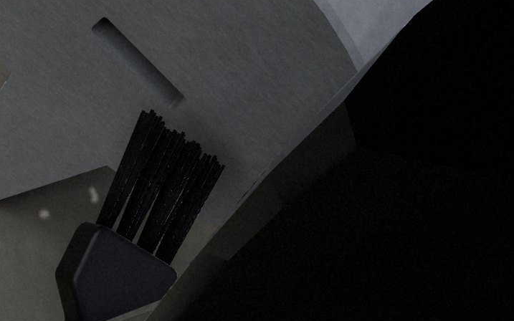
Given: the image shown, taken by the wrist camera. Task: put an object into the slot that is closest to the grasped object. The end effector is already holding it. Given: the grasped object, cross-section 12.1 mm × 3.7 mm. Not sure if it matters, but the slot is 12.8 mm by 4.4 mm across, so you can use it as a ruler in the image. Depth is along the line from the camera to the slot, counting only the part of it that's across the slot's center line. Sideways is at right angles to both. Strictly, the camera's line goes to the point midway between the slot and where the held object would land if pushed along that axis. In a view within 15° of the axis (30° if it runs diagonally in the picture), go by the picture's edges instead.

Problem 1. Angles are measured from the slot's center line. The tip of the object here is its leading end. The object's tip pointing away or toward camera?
toward
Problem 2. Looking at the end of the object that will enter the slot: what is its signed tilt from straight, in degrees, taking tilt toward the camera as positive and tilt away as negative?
11°
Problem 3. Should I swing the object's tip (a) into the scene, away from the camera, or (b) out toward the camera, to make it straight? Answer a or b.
a
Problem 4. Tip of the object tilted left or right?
Left
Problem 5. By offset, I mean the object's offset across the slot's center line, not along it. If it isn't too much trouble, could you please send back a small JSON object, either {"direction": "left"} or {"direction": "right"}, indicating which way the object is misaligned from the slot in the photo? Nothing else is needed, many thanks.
{"direction": "right"}
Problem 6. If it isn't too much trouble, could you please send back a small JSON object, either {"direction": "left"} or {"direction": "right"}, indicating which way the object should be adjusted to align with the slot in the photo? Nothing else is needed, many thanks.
{"direction": "left"}
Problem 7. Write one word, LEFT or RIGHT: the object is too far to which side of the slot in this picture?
RIGHT
